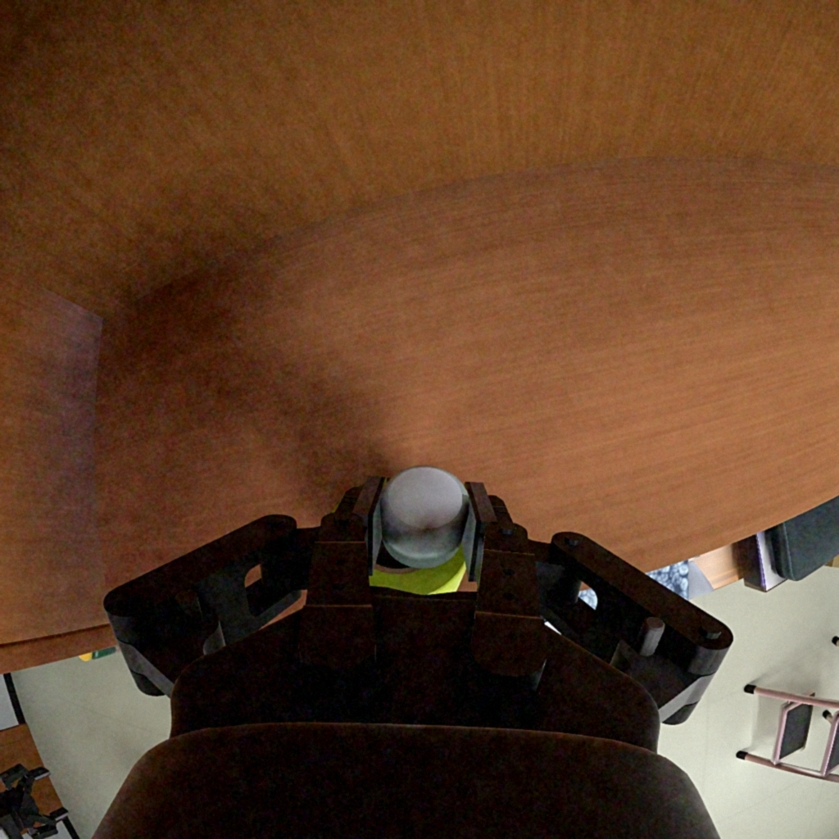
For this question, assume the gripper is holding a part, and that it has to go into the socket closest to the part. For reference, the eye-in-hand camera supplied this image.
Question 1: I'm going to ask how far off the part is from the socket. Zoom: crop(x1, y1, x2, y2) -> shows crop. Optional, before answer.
crop(290, 430, 540, 680)
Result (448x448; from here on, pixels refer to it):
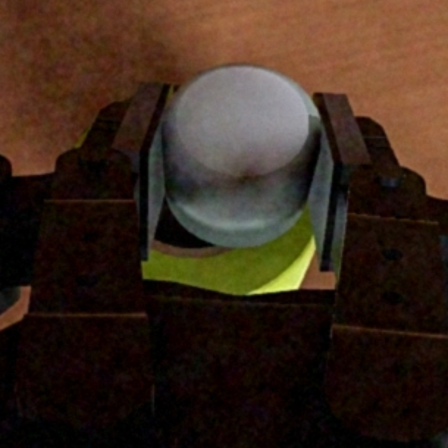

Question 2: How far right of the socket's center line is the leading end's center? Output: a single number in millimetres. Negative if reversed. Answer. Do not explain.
9.5

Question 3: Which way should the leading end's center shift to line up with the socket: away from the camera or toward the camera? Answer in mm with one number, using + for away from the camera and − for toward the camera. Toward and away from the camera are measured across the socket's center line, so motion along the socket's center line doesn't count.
1.0

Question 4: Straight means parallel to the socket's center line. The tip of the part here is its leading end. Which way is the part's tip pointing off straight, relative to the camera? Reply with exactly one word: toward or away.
away
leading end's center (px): (236, 182)
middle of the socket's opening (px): (192, 184)
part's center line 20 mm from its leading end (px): (241, 130)
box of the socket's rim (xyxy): [120, 126, 264, 248]
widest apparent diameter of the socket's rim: 144 px
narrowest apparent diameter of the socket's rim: 121 px
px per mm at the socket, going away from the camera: 3.9
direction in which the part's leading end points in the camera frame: [-0.04, 0.71, 0.70]
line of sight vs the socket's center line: 31.4 degrees

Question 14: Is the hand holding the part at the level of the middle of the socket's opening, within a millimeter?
no
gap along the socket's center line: 3.7 mm
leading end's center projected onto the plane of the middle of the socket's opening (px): (235, 191)
